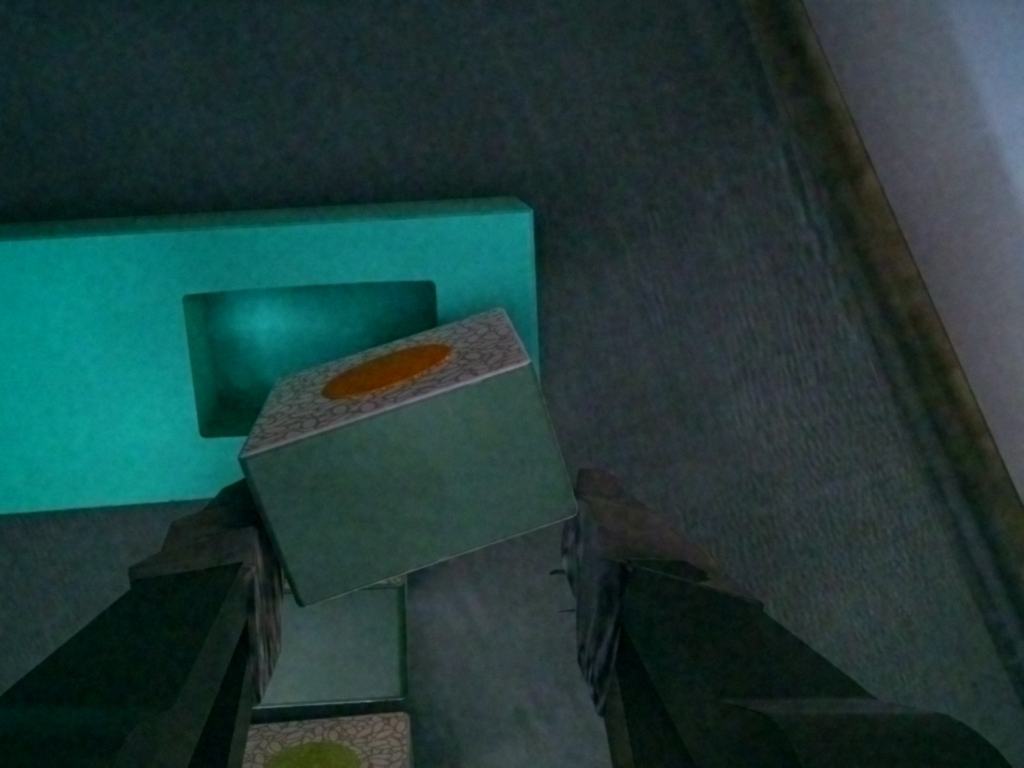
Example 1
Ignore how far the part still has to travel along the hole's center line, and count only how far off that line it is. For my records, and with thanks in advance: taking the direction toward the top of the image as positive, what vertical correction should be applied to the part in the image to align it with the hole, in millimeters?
+6 mm
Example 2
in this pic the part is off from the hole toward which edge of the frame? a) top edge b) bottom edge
b
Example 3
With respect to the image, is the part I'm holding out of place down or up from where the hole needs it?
down
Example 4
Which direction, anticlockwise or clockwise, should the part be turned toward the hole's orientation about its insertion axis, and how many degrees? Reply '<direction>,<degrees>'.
clockwise,15
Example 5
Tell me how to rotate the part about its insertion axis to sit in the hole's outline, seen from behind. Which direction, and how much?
Clockwise, 15 degrees
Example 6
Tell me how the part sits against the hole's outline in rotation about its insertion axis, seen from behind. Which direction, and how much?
Counterclockwise, 15 degrees
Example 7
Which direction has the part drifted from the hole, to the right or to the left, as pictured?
It has drifted to the right.
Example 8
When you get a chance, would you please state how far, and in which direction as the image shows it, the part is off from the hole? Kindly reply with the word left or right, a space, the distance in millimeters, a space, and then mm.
right 15 mm
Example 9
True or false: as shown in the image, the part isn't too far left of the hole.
True
